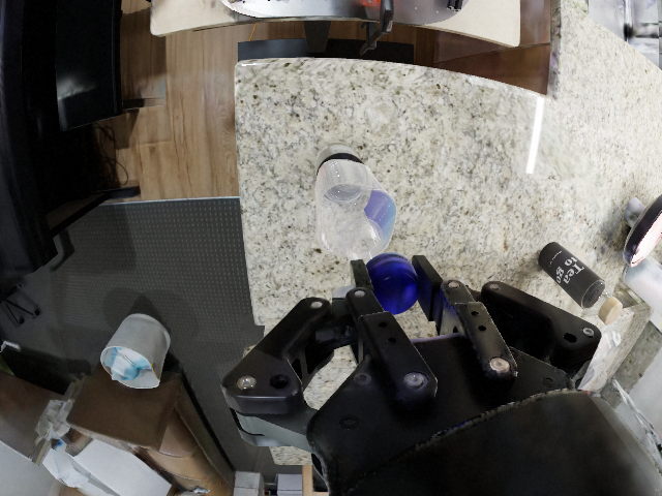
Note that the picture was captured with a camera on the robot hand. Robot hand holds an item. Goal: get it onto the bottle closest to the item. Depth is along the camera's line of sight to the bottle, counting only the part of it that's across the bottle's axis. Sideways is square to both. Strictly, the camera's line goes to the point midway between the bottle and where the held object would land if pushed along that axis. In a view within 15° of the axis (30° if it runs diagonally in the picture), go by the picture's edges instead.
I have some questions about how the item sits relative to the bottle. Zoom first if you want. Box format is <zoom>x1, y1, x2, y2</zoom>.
<zoom>310, 190, 430, 310</zoom>
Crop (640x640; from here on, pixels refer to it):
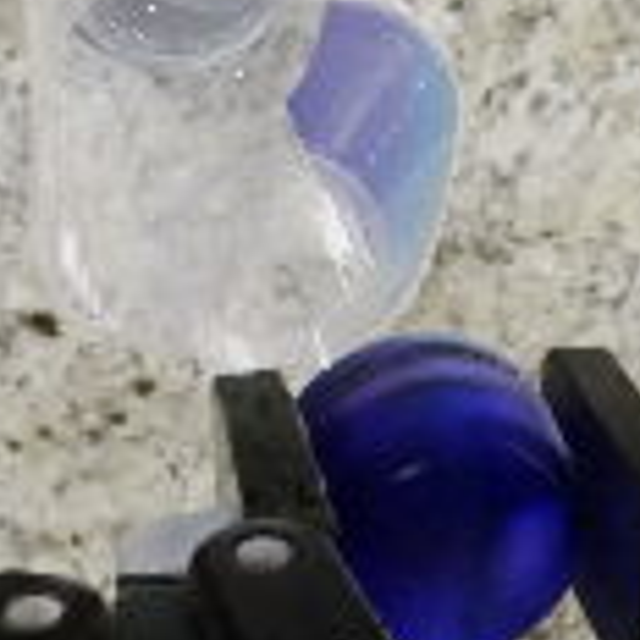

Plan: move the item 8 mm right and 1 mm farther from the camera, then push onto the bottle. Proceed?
Not yet. That move goes the wrong way. Move the item 8 mm left and 1 mm farther from the camera. Then guide it straight on.

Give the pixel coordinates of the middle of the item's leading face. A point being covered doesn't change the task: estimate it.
[411, 457]

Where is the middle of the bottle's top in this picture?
[294, 331]

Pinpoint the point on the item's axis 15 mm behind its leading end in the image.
[442, 538]

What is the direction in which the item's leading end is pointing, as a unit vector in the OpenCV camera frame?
[-0.05, -0.46, 0.89]

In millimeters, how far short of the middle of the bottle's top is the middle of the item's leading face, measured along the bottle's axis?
36 mm

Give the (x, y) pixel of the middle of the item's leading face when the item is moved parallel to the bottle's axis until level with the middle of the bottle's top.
[350, 302]
